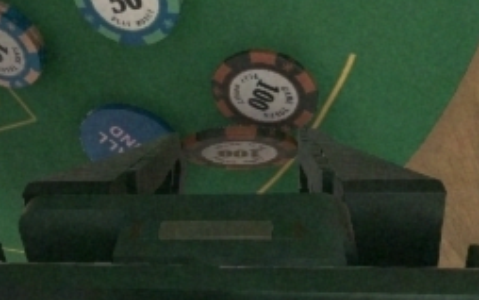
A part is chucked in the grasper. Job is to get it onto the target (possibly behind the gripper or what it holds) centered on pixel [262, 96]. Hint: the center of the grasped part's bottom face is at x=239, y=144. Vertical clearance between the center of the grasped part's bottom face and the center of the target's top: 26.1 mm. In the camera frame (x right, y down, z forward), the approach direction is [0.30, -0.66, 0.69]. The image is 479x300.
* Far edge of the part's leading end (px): x=227, y=161
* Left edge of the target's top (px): x=211, y=81
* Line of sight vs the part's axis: 72 degrees
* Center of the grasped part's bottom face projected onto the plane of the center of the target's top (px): x=254, y=95
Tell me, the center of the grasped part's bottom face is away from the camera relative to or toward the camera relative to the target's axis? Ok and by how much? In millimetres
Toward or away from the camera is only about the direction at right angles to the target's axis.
Away, 0.7 mm
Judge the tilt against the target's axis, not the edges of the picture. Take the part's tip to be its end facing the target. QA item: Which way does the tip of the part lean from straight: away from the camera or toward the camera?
The tip leans 24° toward the camera.
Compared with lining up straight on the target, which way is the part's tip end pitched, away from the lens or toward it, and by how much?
Toward the lens, 24°
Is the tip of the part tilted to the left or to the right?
The tip is tilted to the left.
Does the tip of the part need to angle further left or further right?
Further right
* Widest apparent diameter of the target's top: 109 px
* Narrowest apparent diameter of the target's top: 80 px
